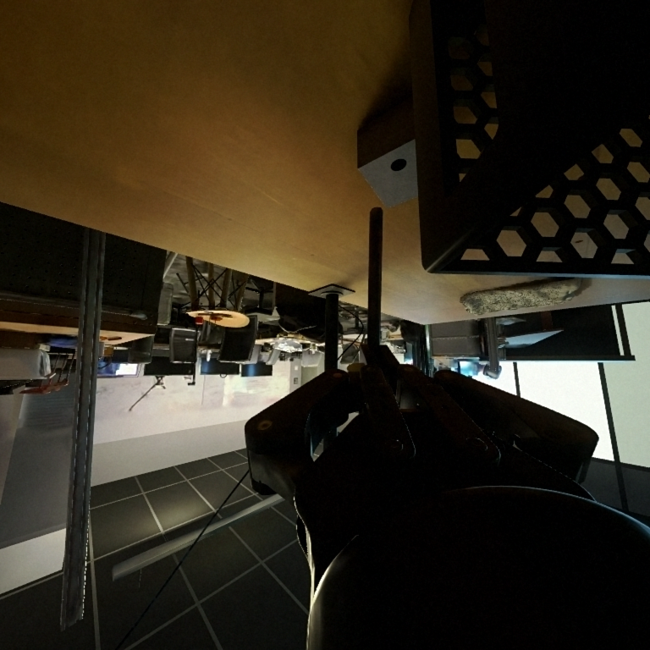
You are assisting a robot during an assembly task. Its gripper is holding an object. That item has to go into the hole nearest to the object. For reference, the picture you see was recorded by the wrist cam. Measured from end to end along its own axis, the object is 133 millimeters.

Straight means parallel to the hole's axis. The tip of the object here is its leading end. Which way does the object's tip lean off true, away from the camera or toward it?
Toward

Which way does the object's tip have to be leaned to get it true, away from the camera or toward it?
Away

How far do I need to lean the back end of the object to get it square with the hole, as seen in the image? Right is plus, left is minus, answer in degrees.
3.0°

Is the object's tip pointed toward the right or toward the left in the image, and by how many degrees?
Toward the right, 3.0°
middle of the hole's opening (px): (398,165)
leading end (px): (376,209)
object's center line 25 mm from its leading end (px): (375,245)
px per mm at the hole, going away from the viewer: 1.1
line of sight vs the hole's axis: 48.1 degrees
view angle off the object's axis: 66.6 degrees
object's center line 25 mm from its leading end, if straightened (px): (377,242)
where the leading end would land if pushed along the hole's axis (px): (375,167)
